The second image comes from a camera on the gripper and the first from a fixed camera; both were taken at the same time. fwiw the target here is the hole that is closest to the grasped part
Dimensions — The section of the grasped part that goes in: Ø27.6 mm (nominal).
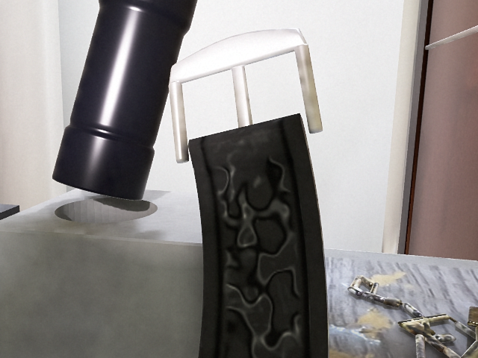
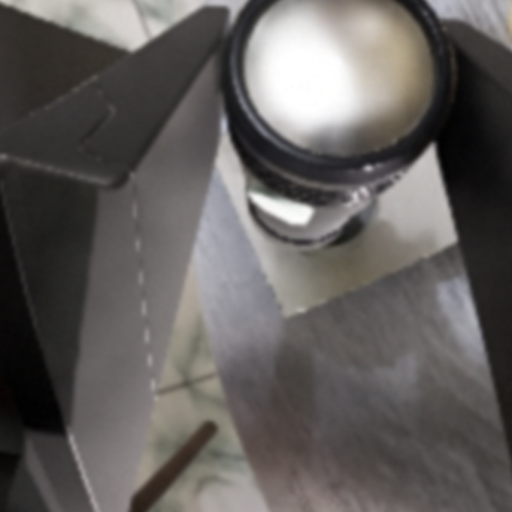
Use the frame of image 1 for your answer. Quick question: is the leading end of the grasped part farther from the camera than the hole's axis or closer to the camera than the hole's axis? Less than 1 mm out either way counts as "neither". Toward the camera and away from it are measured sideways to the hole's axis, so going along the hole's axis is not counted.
Farther

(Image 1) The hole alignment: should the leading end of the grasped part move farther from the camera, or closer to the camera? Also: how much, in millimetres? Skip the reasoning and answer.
Closer, 6 mm

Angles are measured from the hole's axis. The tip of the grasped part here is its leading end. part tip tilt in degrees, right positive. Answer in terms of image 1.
-16

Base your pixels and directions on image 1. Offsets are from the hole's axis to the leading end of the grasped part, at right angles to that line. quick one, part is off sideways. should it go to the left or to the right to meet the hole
to the right

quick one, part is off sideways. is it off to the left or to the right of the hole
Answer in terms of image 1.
to the left

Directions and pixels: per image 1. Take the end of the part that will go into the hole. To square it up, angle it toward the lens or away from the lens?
Away from the lens

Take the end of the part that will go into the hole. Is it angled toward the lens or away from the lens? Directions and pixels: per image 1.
Toward the lens
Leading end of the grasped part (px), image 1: [98, 189]
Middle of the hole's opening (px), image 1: [107, 209]
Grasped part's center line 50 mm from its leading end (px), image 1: [139, 33]
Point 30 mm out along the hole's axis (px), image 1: [104, 108]
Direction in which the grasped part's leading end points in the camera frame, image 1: [-0.26, 0.97, 0.00]
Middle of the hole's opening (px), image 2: [324, 206]
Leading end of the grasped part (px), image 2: [299, 200]
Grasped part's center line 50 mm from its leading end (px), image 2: [312, 157]
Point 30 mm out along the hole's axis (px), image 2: [322, 221]
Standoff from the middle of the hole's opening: 5 mm
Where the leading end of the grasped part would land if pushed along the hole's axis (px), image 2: [300, 198]
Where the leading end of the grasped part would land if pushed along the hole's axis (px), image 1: [98, 204]

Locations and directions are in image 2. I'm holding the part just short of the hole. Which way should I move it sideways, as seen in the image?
Right.

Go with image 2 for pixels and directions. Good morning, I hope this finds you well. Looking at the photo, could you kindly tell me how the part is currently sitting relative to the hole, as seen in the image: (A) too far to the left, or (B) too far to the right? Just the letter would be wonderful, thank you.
A

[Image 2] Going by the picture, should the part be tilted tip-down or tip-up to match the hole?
tip-up

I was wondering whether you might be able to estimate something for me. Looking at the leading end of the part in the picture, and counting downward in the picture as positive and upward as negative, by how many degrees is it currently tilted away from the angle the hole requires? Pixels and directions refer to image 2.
+16°
